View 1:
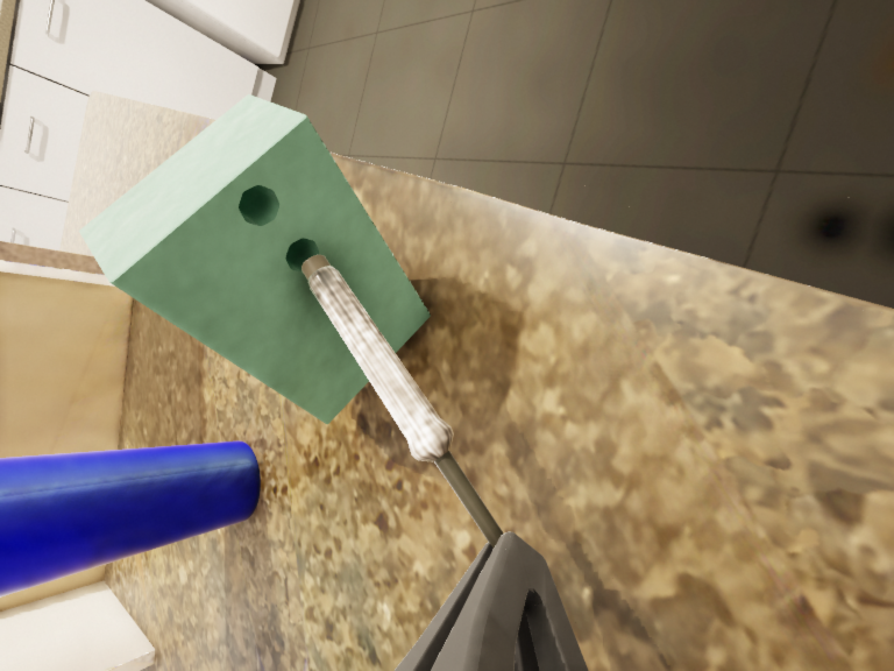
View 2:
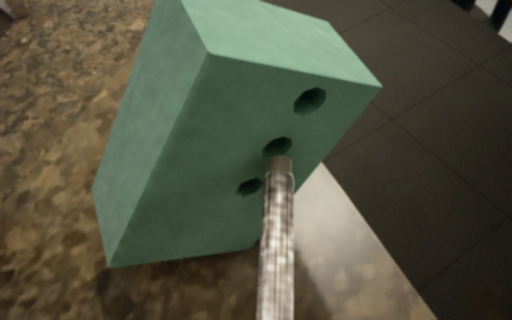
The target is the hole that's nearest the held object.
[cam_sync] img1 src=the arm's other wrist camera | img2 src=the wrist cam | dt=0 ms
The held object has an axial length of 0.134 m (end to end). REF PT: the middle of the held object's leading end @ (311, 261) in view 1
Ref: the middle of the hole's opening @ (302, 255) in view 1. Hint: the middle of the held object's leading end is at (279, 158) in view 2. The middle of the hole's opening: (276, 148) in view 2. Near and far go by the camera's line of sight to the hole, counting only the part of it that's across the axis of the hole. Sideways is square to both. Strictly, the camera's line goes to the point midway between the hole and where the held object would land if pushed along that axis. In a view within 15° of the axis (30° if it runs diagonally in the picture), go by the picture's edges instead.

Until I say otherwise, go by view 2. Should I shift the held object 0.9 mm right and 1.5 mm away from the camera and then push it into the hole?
No. That move goes the wrong way. Swing the held object's back end 28 degrees right and 7 degrees toward the camera, pivoting on its leading end. Move the held object 0.9 mm right and 1.5 mm toward the camera. Then push it straight in.
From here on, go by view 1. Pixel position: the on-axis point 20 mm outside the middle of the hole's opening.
(336, 280)
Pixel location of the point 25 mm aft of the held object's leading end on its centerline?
(353, 323)
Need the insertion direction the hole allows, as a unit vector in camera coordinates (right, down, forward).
[-0.68, -0.47, 0.57]
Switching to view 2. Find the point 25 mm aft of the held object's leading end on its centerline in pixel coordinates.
(277, 232)
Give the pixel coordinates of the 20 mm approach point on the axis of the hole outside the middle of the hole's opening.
(303, 195)
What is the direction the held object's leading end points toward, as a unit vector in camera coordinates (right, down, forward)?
[0.05, -0.93, 0.36]
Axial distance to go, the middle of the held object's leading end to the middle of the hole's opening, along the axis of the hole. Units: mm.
2.9 mm
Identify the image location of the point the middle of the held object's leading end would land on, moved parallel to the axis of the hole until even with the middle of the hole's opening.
(275, 152)
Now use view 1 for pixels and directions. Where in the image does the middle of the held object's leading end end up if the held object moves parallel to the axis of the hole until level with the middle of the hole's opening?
(307, 257)
